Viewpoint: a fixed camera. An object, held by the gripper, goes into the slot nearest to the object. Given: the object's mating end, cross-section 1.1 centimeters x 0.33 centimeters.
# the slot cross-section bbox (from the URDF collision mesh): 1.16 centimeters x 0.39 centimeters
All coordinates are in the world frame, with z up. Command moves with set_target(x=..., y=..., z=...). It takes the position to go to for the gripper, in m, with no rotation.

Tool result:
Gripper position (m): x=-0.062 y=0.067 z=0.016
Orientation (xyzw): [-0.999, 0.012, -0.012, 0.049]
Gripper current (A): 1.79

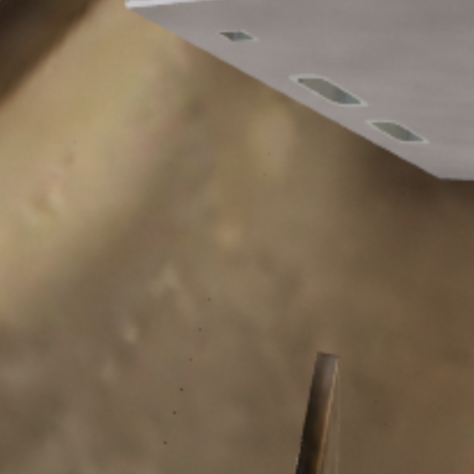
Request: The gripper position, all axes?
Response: x=-0.062 y=0.067 z=0.016
